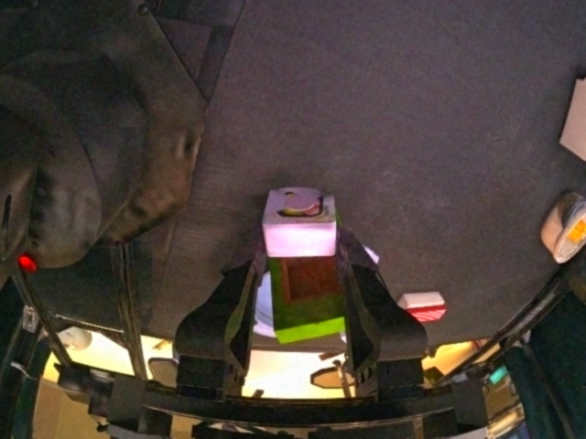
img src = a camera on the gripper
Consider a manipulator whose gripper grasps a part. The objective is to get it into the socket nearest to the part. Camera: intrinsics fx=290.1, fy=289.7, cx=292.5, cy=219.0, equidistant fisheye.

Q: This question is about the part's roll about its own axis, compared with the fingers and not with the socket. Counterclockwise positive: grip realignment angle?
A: +3°
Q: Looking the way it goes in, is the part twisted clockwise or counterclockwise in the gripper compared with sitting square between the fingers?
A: It's twisted clockwise in the gripper.
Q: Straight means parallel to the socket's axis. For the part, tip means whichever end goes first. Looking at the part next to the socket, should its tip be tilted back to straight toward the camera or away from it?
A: Its tip should be tilted back away from the camera.
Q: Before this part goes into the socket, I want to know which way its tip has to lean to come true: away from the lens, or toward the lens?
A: Away from the lens
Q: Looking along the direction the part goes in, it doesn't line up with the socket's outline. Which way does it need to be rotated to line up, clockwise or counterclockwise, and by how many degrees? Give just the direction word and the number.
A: counterclockwise 8
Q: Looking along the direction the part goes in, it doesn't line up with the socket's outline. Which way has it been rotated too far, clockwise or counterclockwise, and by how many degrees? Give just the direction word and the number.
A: clockwise 8
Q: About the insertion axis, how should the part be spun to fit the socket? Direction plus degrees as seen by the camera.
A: CCW 8°
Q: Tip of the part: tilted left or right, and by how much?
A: Left by 9°
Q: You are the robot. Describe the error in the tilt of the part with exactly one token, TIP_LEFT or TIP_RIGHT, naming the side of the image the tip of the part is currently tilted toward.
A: TIP_LEFT
